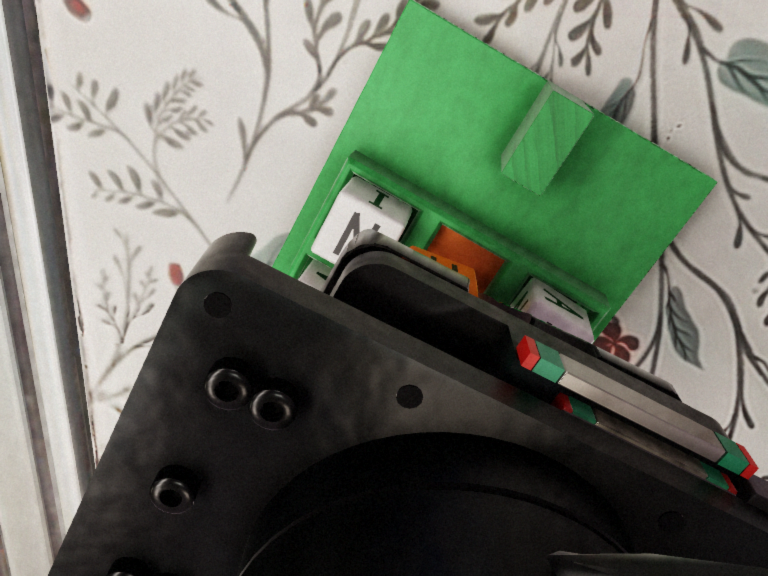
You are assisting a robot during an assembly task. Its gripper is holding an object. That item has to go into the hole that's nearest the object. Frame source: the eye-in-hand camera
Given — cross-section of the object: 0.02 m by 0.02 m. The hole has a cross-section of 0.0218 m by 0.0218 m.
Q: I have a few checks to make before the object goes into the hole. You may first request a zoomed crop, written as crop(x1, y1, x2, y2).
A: crop(310, 130, 570, 390)
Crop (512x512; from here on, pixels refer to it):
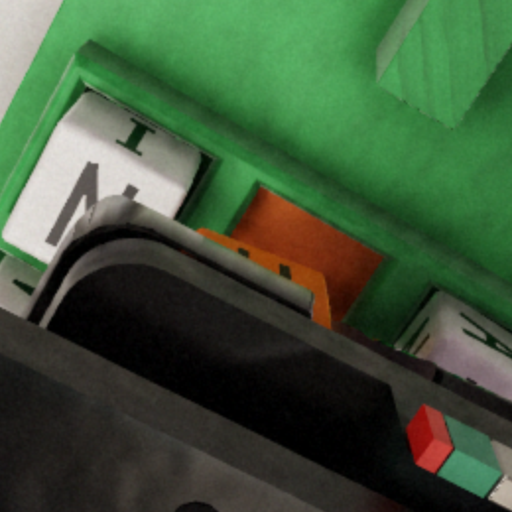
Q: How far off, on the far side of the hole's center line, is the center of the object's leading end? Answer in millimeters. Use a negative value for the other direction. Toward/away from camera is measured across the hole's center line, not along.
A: 1.7
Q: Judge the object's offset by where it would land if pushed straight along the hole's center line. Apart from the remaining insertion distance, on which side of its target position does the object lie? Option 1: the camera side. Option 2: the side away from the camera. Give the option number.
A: 2
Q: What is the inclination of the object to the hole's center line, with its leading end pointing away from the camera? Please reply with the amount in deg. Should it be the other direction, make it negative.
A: -3
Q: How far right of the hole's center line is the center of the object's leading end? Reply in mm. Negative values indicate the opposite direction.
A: -6.6
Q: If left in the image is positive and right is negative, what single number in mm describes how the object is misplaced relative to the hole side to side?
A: +6.6 mm
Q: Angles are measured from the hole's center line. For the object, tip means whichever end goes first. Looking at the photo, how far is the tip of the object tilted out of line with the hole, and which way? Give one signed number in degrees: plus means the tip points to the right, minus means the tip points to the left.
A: -6°
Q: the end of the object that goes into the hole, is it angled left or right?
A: left
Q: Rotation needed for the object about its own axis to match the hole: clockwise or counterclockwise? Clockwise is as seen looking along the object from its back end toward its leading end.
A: Clockwise
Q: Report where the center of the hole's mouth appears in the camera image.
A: (285, 285)
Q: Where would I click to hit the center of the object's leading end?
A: (235, 306)
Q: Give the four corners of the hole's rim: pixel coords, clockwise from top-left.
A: (257, 181), (396, 261), (312, 385), (179, 309)
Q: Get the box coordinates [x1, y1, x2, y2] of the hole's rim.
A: [179, 181, 396, 385]
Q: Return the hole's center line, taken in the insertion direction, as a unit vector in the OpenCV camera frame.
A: [0.15, -0.37, 0.92]
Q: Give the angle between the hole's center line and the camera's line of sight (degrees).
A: 21°
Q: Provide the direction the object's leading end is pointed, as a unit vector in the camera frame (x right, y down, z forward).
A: [0.05, -0.44, 0.90]
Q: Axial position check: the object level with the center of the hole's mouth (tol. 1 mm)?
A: No
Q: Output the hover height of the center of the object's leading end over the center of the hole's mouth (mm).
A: 7.9 mm
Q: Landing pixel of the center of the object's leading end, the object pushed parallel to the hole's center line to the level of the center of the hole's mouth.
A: (240, 287)
